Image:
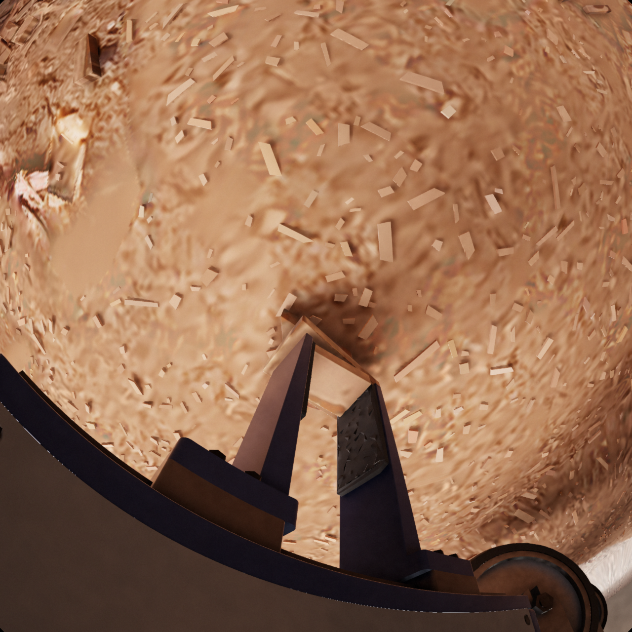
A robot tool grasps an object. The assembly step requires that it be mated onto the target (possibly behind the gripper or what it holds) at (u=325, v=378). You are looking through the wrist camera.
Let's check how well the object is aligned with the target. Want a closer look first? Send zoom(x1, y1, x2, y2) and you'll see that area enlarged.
zoom(200, 250, 450, 500)
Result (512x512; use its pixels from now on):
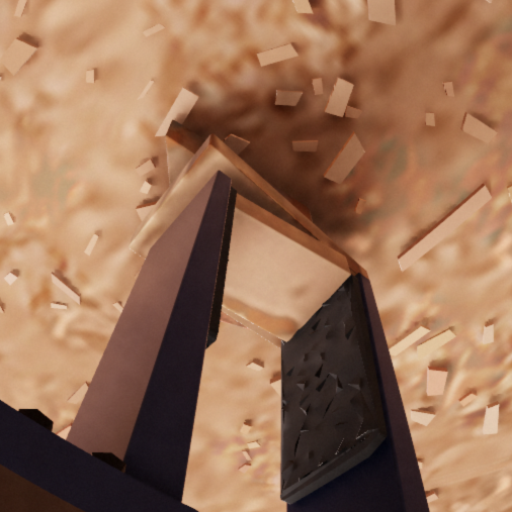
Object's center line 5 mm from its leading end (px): (261, 269)
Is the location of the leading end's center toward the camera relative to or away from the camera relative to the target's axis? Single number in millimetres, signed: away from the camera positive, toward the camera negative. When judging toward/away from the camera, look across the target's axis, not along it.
-2.6
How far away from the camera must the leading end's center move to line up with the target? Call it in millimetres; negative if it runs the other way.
2.6
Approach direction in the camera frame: [0.02, -0.30, 0.95]
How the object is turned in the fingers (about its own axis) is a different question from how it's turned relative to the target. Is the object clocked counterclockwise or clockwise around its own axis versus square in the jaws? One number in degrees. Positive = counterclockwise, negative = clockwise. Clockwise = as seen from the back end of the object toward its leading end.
4
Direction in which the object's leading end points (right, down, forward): [0.01, -0.30, 0.95]
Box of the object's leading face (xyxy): [174, 183, 346, 325]
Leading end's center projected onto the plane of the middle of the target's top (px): (260, 253)
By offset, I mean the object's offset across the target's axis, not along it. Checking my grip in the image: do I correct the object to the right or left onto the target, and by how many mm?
Left, 1.1 mm
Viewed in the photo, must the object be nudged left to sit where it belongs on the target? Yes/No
Yes
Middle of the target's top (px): (256, 262)
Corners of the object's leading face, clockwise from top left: (230, 183), (346, 256), (287, 325), (174, 259)
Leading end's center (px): (260, 258)
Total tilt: 0 degrees
